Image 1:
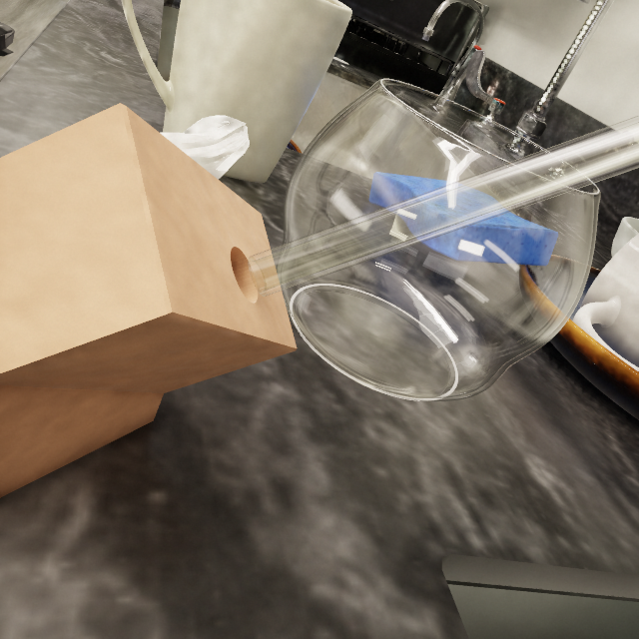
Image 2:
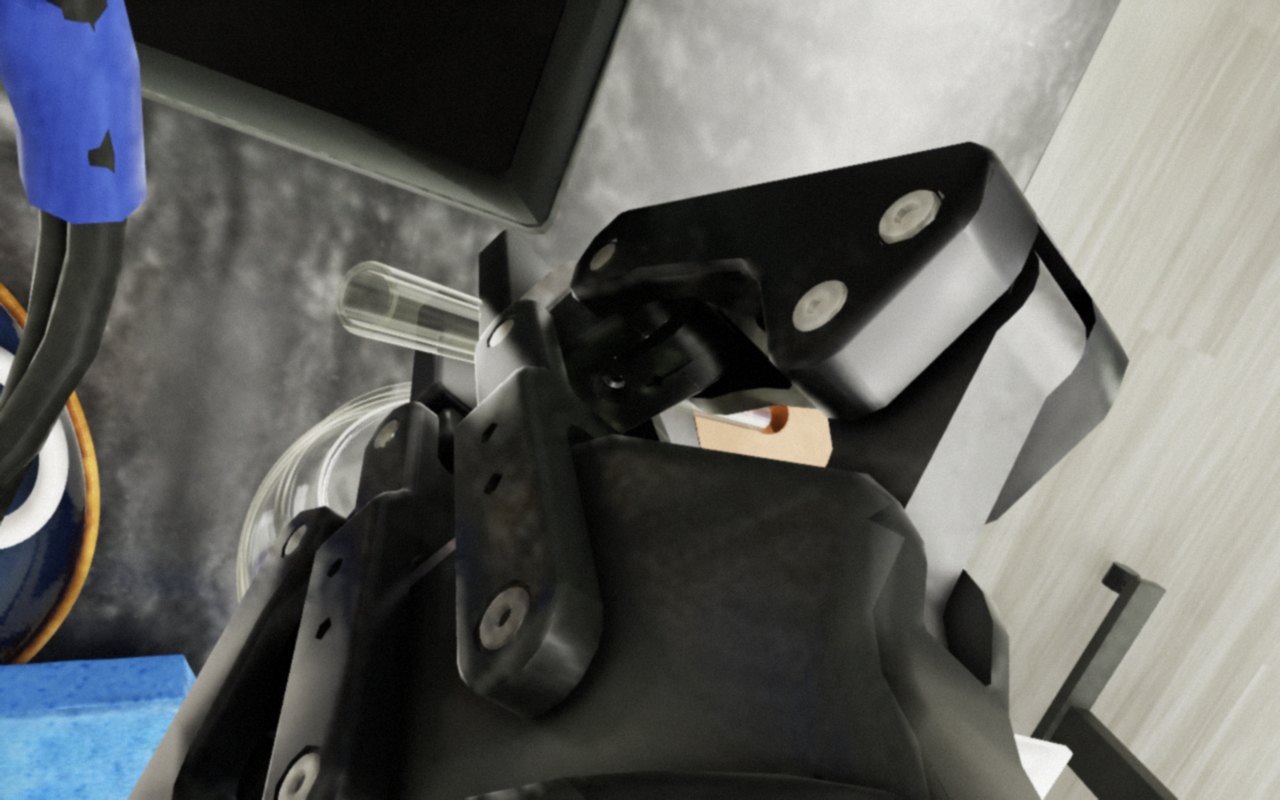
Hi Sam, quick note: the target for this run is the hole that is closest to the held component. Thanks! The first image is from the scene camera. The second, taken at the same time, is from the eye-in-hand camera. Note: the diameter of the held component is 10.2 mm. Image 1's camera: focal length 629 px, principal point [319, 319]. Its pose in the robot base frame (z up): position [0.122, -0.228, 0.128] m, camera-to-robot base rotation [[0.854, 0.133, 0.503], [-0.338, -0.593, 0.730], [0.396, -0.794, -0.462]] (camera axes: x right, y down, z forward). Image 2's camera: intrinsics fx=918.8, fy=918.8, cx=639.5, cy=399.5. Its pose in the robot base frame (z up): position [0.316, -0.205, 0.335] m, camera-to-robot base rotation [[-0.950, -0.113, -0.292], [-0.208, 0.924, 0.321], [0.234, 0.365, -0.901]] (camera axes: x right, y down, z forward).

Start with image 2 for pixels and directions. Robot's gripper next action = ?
Move the held component 4 mm right. Then push it straight in.
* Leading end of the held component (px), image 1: [256, 276]
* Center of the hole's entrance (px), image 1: [244, 274]
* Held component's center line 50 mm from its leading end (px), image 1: [460, 204]
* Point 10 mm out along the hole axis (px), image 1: [283, 260]
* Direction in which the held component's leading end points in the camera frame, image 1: [-0.92, 0.30, 0.23]
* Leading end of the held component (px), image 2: [757, 415]
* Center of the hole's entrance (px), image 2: [768, 414]
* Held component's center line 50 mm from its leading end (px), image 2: [714, 403]
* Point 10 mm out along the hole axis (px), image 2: [761, 412]
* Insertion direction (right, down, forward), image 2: [0.37, 0.09, 0.93]
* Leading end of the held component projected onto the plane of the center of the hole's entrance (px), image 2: [758, 416]
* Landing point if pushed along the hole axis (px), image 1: [250, 278]
